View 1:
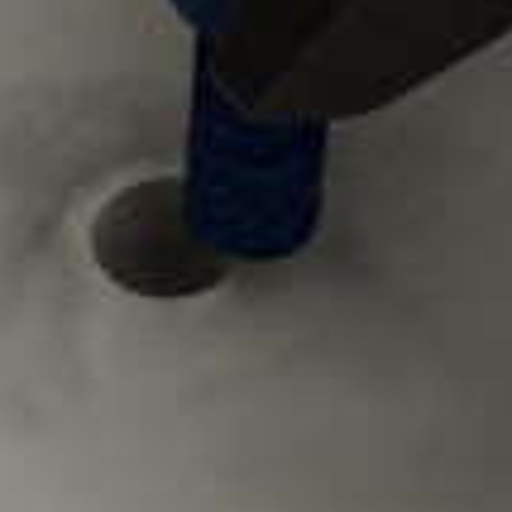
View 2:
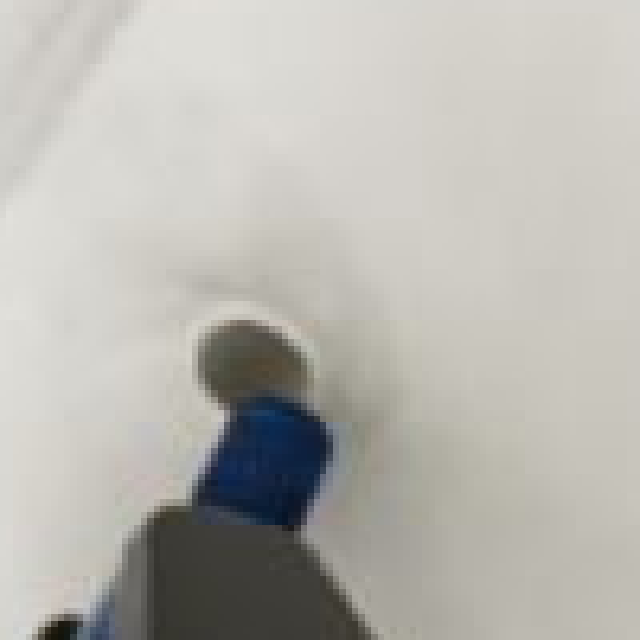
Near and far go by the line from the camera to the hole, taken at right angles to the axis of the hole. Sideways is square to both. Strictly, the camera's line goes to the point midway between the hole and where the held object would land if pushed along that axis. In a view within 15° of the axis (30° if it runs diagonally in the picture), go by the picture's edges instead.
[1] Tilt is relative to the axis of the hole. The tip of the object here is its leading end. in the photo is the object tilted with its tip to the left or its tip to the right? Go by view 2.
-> left
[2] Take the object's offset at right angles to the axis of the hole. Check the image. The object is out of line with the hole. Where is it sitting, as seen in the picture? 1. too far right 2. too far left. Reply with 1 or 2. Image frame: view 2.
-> 1
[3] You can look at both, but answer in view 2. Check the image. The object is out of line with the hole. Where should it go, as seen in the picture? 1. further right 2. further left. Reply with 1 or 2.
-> 2
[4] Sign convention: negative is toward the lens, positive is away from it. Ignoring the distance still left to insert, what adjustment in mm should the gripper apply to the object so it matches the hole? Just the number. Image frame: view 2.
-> -2.5
